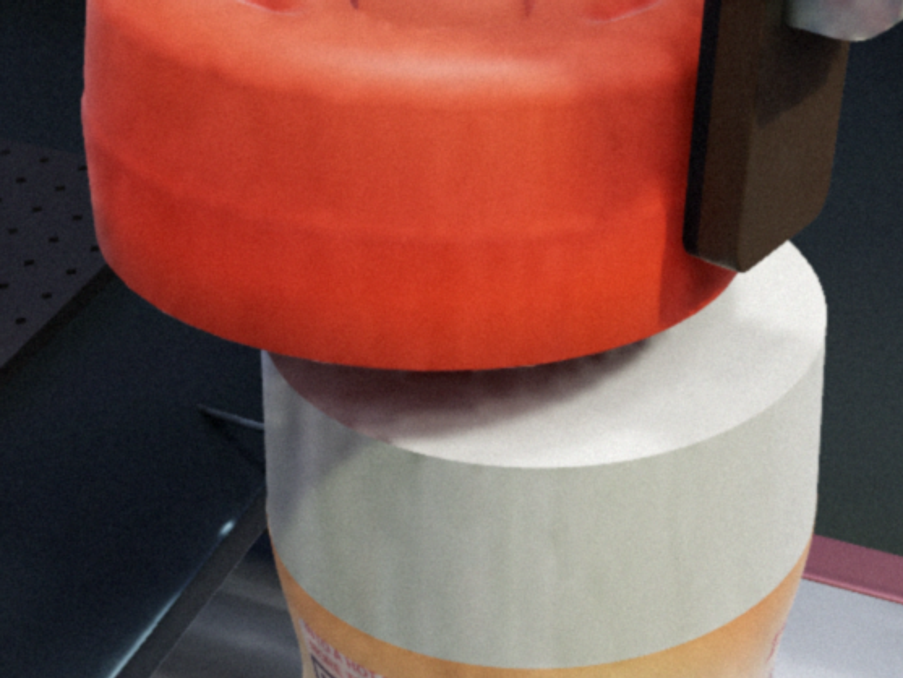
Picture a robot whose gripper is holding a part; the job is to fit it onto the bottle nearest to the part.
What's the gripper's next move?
Tilt the part's back end 2.5° to the left and 5.1° toward the viewer, pivoting on its leading end. Move the part 13.9 mm to the right and 3.4 mm toward the viewer. Then push it straight on.
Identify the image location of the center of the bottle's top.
(546, 297)
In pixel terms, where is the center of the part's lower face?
(428, 222)
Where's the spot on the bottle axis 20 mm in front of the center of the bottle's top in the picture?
(549, 147)
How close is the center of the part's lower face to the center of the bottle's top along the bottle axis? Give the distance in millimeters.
8.1 mm
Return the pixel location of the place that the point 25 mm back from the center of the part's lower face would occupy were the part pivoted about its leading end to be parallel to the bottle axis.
(424, 24)
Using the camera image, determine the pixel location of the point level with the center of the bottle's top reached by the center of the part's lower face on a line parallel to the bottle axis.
(430, 280)
